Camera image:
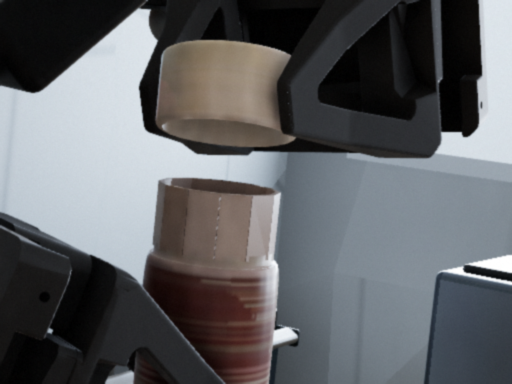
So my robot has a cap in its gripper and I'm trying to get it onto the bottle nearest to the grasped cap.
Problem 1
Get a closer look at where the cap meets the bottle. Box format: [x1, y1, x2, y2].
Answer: [70, 0, 320, 250]
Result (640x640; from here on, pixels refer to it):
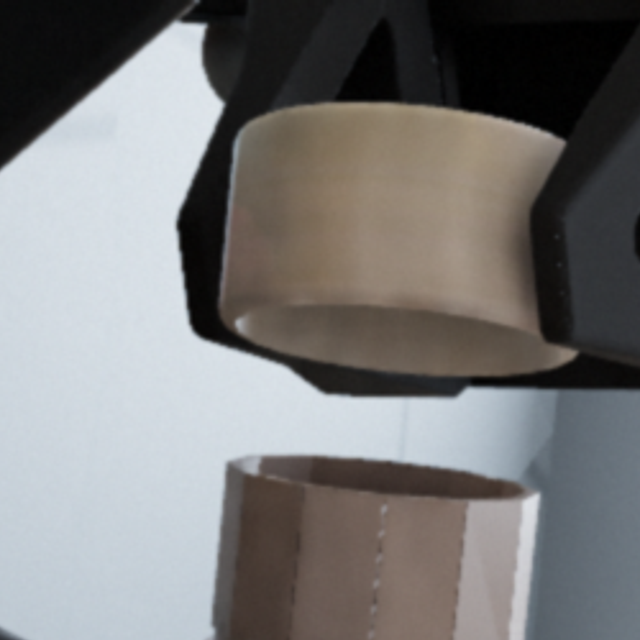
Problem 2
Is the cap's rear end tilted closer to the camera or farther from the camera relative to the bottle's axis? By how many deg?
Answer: farther, 15°
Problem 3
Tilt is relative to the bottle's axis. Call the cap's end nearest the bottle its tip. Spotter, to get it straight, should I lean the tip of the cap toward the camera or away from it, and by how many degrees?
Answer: Away from the camera, 15°
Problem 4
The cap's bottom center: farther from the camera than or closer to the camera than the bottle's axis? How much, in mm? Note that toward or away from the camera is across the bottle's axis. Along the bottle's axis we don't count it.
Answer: Unclear from this view: probably between 9.0 mm closer and 2.0 mm farther. A closer look or another angle would help.
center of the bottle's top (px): (383, 475)
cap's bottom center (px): (399, 342)
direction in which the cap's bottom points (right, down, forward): [-0.09, 0.99, -0.14]
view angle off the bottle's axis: 83°
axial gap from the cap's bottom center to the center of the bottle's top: 14.7 mm
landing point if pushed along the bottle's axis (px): (386, 476)
